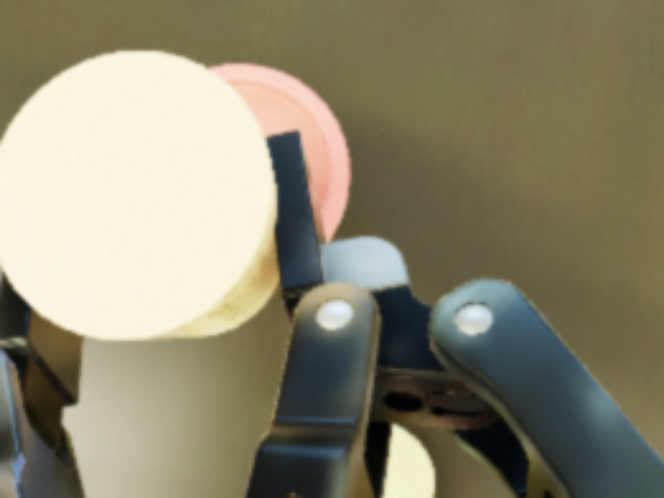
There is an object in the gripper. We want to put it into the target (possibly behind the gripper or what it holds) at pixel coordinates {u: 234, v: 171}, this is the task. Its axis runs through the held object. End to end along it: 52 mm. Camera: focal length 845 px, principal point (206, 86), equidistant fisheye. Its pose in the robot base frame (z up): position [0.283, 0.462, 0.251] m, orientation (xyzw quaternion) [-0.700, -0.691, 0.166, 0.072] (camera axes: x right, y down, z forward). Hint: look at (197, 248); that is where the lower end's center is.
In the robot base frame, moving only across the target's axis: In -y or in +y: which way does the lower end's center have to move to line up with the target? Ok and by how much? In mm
5.9 mm +y

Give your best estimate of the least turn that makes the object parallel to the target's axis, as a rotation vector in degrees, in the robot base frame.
[-5, 2, 0]

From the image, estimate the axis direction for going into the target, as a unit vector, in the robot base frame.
[0.00, 0.00, -1.00]

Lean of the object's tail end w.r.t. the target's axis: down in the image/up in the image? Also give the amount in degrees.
2° up

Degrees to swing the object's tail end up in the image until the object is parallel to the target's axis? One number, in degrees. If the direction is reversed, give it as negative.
-2

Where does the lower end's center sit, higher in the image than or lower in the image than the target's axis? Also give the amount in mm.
20.7 mm lower

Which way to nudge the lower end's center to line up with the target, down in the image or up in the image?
up

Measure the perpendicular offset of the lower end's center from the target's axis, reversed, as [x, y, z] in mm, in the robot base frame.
[-20.7, 5.9, 0.0]

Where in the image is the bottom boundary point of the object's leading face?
(197, 337)

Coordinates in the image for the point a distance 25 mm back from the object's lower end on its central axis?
(167, 224)

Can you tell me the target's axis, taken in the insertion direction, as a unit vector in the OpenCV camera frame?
[0.13, 0.33, 0.93]

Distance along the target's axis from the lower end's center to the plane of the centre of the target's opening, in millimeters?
Unclear from nearly end-on: roughly 10 to 31 mm. A look from the side would help.

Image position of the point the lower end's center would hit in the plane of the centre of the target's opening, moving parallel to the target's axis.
(208, 259)

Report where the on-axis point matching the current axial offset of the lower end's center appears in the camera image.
(225, 152)
